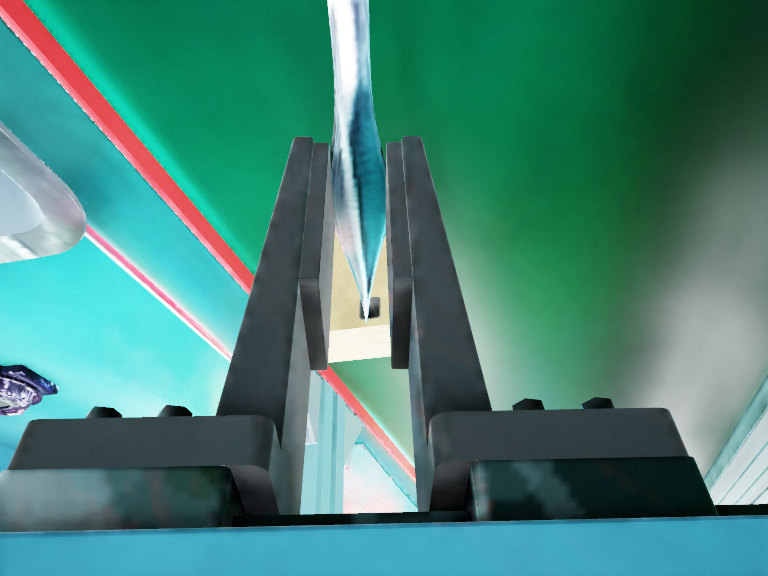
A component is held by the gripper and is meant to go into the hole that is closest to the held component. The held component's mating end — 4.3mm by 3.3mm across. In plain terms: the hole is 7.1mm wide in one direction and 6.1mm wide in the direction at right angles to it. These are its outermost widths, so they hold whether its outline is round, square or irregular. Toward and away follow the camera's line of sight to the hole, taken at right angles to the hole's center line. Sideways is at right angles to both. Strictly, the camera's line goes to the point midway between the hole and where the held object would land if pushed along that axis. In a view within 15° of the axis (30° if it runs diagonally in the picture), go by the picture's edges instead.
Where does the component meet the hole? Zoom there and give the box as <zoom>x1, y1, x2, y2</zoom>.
<zoom>260, 240, 410, 390</zoom>
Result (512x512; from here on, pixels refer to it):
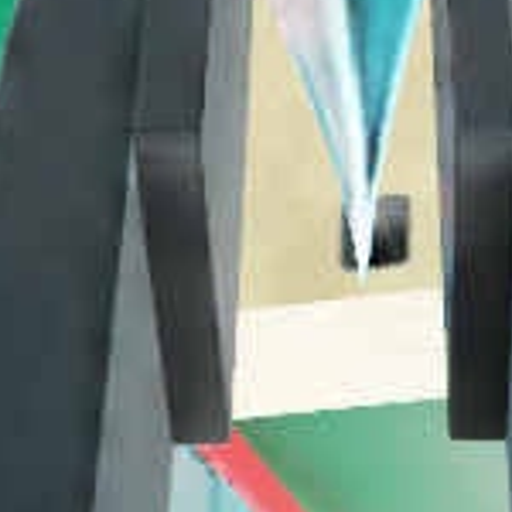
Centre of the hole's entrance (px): (375, 232)
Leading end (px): (361, 269)
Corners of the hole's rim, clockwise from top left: (343, 203), (407, 196), (407, 262), (342, 269)
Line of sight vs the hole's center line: 34°
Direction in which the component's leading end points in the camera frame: [0.00, 0.55, 0.83]
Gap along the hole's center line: 7.8 mm
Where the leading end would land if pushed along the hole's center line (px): (383, 310)
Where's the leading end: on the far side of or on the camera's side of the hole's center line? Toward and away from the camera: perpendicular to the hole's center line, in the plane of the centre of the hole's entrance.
Camera's side
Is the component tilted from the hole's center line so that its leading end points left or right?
Left
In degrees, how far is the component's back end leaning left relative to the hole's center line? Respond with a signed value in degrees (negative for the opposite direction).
-12
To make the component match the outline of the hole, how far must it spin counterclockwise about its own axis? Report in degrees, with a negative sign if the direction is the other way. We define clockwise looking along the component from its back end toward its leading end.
-11
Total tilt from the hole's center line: 13°
